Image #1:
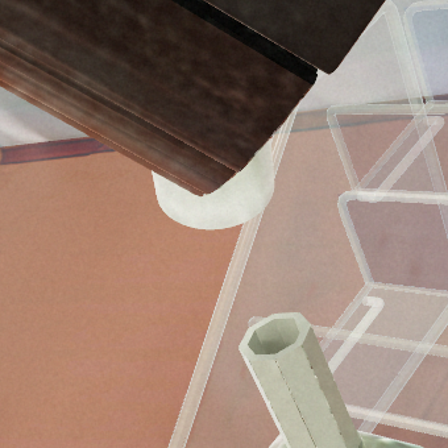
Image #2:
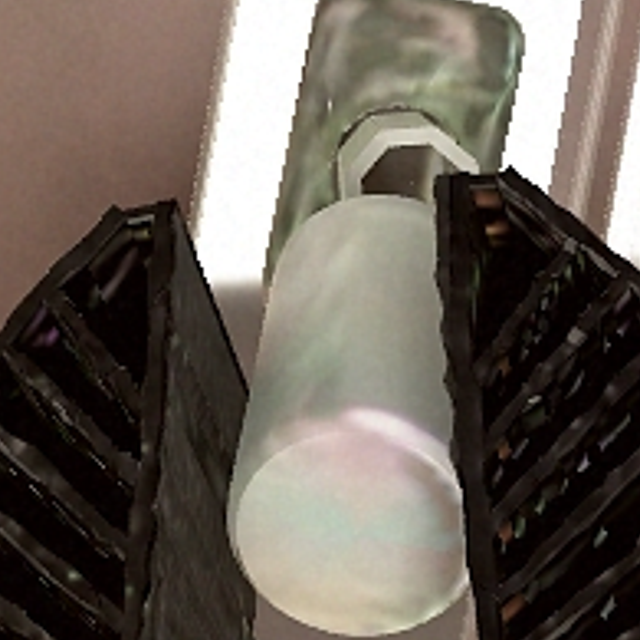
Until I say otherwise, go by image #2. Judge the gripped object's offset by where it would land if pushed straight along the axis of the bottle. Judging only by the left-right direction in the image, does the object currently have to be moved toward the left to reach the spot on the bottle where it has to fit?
No

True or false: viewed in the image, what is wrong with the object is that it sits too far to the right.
False

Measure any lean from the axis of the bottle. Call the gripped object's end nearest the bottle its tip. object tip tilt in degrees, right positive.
6

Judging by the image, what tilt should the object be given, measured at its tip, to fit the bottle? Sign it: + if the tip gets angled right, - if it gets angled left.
-6°

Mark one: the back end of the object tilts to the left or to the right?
left

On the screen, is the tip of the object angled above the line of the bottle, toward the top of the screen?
Yes

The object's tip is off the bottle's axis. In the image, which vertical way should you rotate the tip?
Down

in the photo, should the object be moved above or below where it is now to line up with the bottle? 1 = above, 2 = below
1
